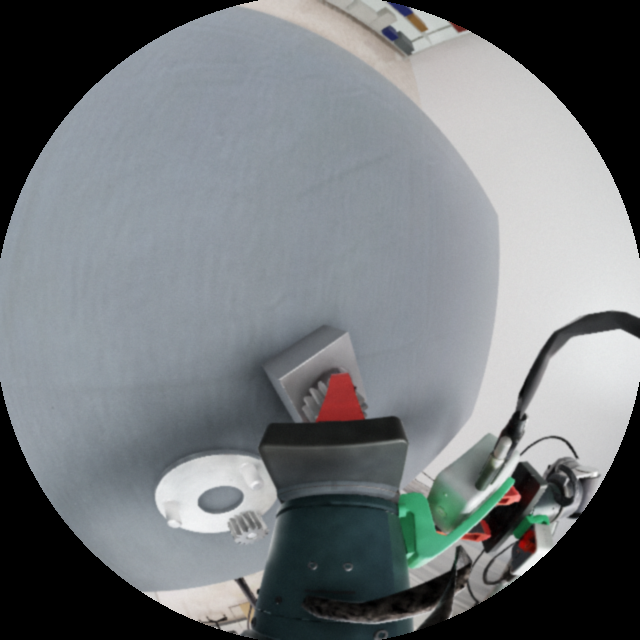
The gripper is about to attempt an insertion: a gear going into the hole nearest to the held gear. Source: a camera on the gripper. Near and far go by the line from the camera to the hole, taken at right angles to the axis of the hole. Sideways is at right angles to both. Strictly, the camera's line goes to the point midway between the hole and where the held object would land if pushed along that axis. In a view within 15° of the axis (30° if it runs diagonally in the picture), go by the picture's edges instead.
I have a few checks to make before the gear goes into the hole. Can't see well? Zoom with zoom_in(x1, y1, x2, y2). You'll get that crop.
zoom_in(250, 330, 380, 460)
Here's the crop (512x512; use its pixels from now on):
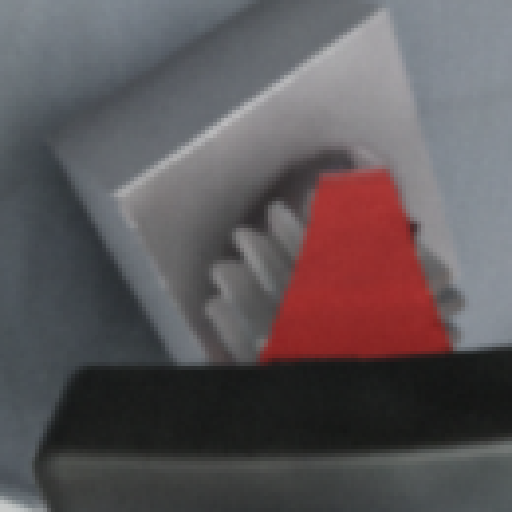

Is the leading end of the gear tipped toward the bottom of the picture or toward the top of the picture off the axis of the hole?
Up

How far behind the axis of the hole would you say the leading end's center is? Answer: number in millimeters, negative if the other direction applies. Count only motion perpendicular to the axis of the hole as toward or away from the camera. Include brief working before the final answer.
Leading end at (307, 280), hole at (320, 250)
Gap along the axis ≈ 9.8 mm
Pushed straight in, it lands at (278, 260)
Its miss has a component of 27.9 px toward the viewer
Scale that way ≈ 3.23 px/mm
Offset = 27.9 / 3.23 = 8.6 mm
Answer: -8.6

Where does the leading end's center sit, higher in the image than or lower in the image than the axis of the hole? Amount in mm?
6.7 mm lower

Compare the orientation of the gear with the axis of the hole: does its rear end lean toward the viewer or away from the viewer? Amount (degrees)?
9° toward

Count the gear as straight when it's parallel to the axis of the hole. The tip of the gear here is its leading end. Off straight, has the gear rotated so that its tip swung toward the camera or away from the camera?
Away from the camera

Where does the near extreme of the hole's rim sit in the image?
(253, 203)

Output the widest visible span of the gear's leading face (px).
212

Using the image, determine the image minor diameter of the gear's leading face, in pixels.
158

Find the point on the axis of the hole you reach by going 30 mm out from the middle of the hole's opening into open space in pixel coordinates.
(417, 311)

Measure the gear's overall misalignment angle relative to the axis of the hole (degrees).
15
